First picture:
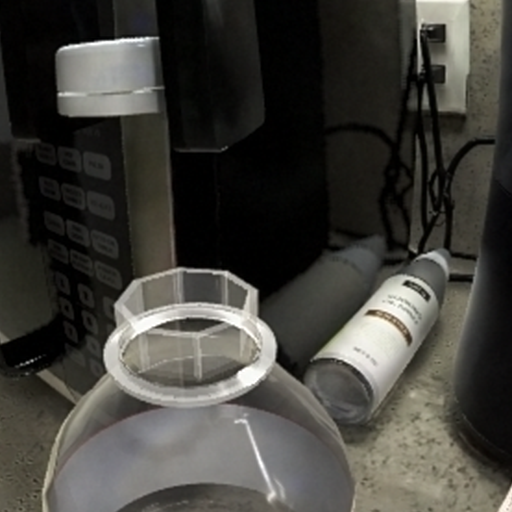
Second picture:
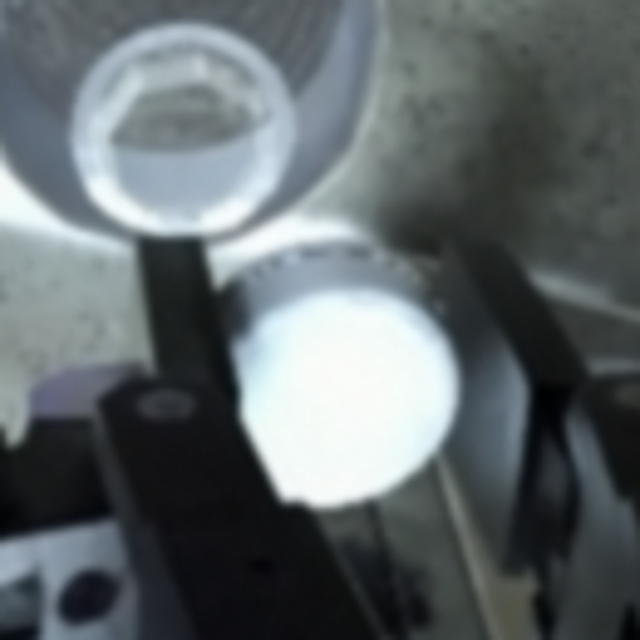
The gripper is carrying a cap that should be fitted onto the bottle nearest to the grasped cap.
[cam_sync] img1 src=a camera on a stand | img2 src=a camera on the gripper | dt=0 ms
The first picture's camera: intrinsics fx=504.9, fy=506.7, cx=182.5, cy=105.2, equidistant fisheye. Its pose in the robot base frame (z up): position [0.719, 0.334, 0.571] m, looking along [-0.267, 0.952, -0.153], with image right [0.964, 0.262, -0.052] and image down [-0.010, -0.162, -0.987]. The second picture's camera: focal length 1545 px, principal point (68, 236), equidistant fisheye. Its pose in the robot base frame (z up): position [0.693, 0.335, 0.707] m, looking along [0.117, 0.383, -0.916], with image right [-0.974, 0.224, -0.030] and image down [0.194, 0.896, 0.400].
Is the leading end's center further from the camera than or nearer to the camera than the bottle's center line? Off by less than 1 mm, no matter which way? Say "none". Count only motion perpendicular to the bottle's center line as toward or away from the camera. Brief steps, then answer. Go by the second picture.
The second picture: leading end at (317, 350), bottle at (185, 158)
The first picture: leading end at (139, 106), bottle at (186, 297)
Let g be the gap along the axis, d the offset away from the second picture's camera, and s the offset to the right in the second picture
s ≈ 11.0 mm
In the second picture it looks 22.6 mm out along the axis: 0.36 g + 0.93 d - 0.08 s = 22.6
In the first picture it looks 33.1 mm out along the axis: 0.86 g + 0.49 d + 0.15 s = 33.1
Solving: g = 28.5 mm, d = 14.2 mm
Final answer: further

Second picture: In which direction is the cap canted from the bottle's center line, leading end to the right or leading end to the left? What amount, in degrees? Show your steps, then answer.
Leading end at (317, 350)
10 mm back along its center line: (333, 398)
If it were straight, that would be at (328, 394)
The difference has a component of 4.4 px to the right
At about 9.54 px/mm, that's 4.4 / 9.54 = 0.5 mm
Its tail end leans asin(0.5 / 10) = 3° that way, so its leading end points to the left
Final answer: 3° left

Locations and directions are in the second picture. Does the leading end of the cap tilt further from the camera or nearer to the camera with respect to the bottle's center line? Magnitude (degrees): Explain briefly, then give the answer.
If it were straight, the cap would be seen about 29° from end-on
It's seen about 32° from end-on
Its tail end leans 32 - 29 = 3° further from the camera, so its leading end points nearer to the camera
Final answer: 3° nearer

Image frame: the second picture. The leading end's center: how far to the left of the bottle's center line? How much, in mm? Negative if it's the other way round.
-11.0

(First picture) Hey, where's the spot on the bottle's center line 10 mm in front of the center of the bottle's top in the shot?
(183, 241)

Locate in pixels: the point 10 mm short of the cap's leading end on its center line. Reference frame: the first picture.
(134, 49)

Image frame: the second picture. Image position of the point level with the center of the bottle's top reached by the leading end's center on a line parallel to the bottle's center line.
(291, 245)

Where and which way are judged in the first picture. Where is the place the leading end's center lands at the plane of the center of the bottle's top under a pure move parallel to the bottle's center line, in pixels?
(150, 255)
